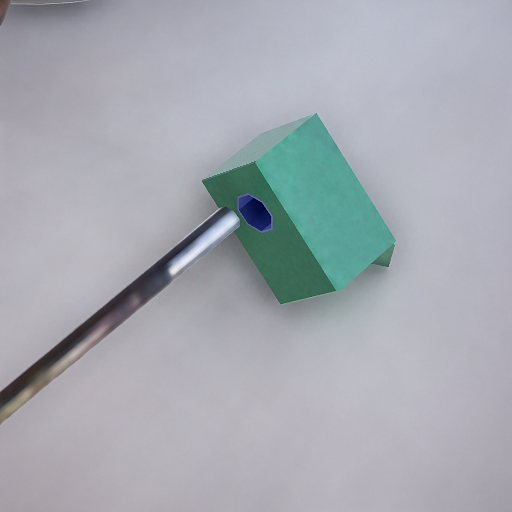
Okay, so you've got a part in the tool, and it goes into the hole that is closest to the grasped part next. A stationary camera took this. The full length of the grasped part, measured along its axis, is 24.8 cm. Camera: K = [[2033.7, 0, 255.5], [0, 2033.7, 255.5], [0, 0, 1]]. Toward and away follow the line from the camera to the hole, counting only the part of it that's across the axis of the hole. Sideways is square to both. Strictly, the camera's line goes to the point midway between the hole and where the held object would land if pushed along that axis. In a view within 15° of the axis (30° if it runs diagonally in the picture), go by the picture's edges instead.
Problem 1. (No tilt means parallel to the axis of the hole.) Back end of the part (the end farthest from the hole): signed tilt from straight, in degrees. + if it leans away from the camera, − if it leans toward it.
2°

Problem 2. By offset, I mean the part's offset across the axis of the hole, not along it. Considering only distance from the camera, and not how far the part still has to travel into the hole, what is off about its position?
It is too far from the camera

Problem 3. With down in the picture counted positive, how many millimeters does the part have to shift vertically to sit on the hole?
3.8 mm

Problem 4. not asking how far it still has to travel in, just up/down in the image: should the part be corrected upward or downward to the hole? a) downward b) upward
a

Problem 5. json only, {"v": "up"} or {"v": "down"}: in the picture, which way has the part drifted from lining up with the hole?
{"v": "up"}
